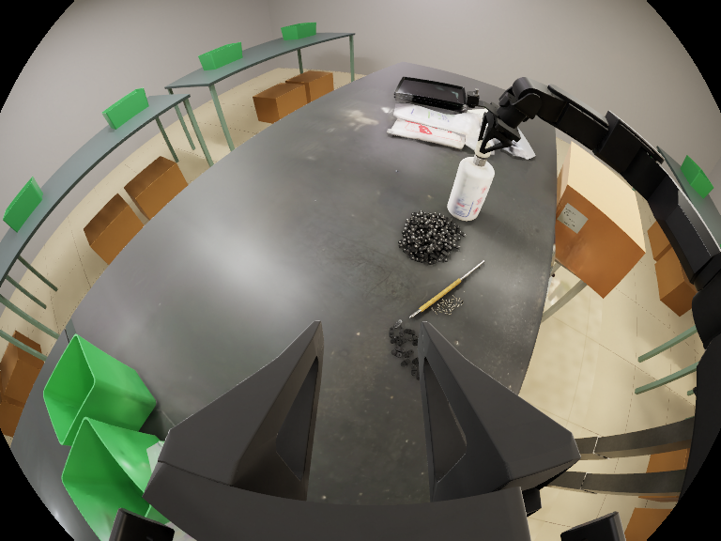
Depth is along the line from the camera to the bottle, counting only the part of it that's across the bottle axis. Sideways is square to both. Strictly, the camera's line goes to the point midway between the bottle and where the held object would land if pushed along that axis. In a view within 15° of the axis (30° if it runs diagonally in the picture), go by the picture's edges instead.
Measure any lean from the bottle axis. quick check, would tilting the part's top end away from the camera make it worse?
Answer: no
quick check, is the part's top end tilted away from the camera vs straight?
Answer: no
